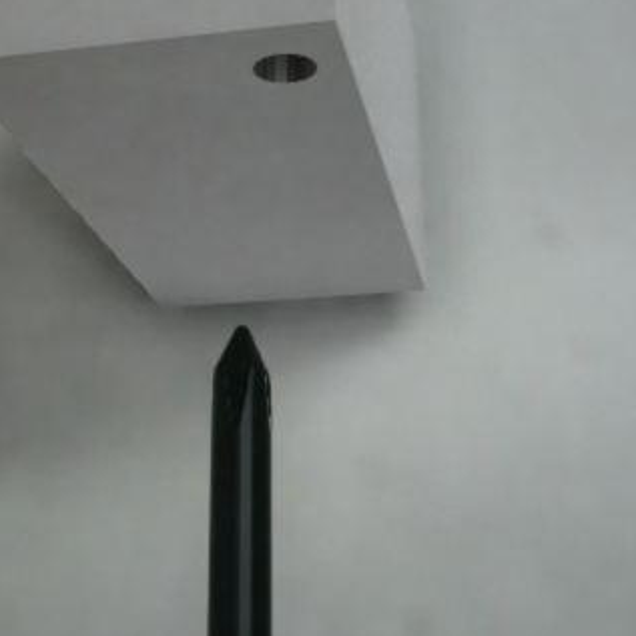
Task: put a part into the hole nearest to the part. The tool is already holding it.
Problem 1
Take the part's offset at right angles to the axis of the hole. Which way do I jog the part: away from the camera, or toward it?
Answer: away
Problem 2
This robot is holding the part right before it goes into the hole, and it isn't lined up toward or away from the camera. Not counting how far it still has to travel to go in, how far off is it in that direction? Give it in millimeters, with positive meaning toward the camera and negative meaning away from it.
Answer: +2.2 mm
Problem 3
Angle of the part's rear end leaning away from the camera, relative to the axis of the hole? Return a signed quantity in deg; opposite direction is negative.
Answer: -4.6
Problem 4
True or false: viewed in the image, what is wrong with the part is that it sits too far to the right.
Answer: False
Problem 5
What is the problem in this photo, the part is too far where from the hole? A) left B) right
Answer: A
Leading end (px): (242, 327)
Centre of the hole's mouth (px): (284, 68)
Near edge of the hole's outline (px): (285, 53)
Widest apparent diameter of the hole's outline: 64 px
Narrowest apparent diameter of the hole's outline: 29 px
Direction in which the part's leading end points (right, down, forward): [0.03, -0.90, 0.43]
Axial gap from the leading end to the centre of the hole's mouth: 23.2 mm
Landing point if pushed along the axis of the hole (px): (242, 57)
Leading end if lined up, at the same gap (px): (288, 335)
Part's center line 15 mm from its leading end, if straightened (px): (242, 522)
